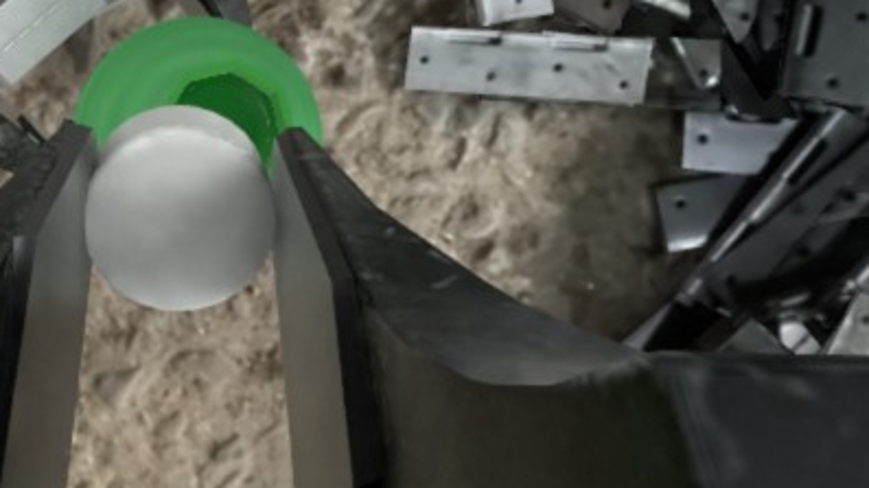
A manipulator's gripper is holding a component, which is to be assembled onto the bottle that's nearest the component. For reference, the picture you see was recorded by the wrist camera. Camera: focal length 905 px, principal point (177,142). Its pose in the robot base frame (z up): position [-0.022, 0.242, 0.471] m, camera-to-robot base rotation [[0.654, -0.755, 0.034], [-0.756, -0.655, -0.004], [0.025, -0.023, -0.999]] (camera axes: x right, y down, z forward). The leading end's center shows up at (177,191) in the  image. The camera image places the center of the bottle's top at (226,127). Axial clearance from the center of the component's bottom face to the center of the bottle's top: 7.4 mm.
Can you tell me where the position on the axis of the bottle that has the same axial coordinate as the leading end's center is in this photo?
(230,125)
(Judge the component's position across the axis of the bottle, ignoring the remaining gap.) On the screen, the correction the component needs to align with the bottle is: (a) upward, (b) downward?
(a) upward
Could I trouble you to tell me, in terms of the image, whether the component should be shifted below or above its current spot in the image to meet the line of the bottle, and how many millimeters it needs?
Above, 11.0 mm
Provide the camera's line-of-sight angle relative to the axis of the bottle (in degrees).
5°
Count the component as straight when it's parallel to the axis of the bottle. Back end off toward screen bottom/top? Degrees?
Toward screen bottom, 17°
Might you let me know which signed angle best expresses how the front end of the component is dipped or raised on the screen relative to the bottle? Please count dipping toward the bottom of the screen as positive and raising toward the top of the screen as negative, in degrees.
-17°
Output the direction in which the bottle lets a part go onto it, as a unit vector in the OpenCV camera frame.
[-0.03, 0.02, 1.00]
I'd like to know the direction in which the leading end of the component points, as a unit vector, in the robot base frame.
[0.22, 0.18, -0.96]
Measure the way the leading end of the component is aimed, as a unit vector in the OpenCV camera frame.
[-0.01, -0.27, 0.96]
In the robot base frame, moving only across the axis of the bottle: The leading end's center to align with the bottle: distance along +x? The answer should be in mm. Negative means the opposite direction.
14.1
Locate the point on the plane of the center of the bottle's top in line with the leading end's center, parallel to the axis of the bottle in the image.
(176,189)
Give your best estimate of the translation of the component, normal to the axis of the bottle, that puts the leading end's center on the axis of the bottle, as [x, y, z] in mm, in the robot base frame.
[14.1, 0.5, 0.0]
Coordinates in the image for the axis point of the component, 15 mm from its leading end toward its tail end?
(179,222)
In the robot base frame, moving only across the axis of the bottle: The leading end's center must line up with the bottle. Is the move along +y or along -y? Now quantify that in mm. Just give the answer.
+y, 0.5 mm
